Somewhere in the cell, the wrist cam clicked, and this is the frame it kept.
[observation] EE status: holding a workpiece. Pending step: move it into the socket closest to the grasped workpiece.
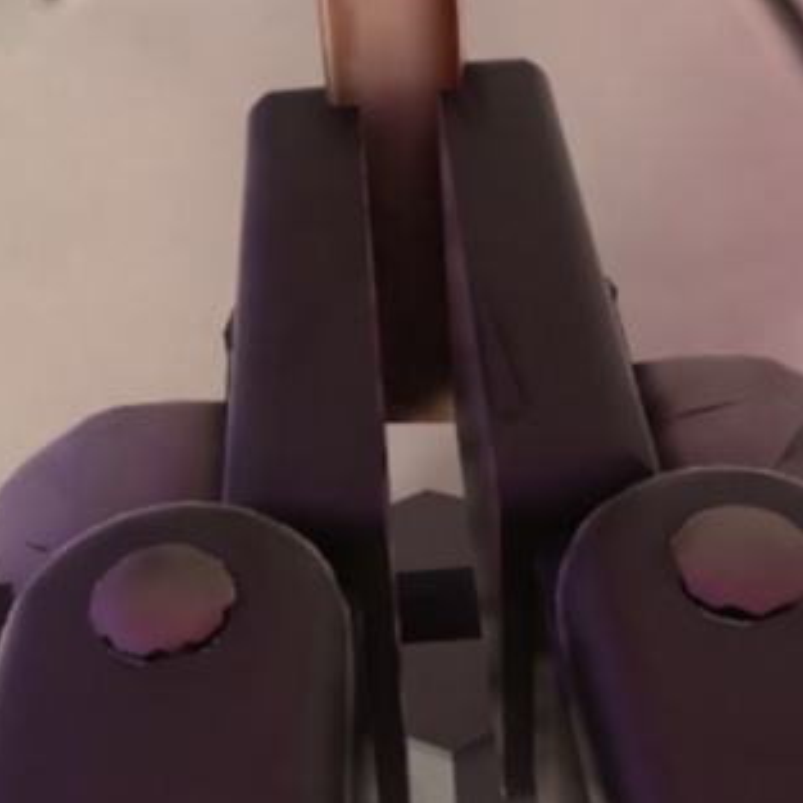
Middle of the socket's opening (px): (437, 604)
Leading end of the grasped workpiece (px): (421, 395)
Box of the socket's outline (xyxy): [380, 565, 499, 645]
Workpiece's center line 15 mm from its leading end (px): (406, 187)
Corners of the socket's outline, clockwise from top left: (380, 573), (489, 565), (499, 637), (383, 645)
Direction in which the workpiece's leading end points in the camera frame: [0.08, 0.88, 0.47]
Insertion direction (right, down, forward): [0.08, 0.89, 0.45]
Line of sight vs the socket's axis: 51 degrees

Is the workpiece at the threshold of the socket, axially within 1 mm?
No

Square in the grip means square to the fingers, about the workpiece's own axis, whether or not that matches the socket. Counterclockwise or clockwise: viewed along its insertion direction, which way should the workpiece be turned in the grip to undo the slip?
It should be turned counterclockwise in the grip.

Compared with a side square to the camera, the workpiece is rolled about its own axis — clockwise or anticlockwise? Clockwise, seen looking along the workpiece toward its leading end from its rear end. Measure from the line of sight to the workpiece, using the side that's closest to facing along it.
Clockwise

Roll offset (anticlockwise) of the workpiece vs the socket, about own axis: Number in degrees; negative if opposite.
-7

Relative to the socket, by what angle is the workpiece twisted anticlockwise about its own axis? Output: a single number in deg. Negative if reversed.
-7

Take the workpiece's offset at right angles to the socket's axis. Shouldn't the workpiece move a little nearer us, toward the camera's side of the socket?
No

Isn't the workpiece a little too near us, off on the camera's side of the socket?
Yes

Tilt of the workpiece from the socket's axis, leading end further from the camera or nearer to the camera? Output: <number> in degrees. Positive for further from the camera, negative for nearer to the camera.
1
